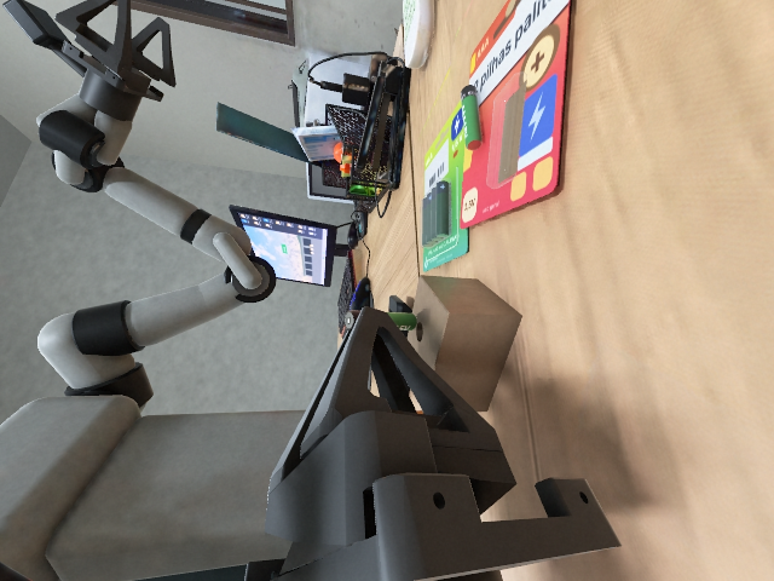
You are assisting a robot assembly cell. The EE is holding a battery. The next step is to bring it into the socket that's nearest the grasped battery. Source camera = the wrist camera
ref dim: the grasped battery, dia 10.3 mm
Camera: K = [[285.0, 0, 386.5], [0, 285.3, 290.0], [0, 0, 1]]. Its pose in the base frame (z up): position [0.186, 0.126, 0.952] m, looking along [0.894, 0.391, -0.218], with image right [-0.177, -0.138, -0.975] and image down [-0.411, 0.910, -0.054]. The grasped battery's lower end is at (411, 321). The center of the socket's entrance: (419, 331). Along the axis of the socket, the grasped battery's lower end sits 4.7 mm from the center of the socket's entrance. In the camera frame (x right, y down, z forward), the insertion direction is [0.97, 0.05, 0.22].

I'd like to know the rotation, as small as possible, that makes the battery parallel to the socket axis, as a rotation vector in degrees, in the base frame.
[-13, 23, 0]

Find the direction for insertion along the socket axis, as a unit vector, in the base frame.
[0.00, 0.00, -1.00]

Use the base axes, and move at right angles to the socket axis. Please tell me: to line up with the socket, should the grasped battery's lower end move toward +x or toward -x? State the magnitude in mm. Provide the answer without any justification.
4 mm -x

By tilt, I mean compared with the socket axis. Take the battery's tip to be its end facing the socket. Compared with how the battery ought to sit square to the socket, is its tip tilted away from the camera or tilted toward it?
Away from the camera

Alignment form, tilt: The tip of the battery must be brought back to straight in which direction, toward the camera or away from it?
The tip must be brought back 26° toward the camera.

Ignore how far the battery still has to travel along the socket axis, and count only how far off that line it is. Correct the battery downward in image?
Yes

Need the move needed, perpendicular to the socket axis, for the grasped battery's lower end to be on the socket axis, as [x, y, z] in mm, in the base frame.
[-4.3, 4.2, 0.0]

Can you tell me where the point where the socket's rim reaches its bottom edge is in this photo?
(419, 342)

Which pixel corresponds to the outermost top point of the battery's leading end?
(411, 313)

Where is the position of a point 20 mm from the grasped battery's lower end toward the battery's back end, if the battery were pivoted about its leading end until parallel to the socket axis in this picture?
(378, 320)

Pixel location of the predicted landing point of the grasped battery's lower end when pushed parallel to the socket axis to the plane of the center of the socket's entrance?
(418, 322)

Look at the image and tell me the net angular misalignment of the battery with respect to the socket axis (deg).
26
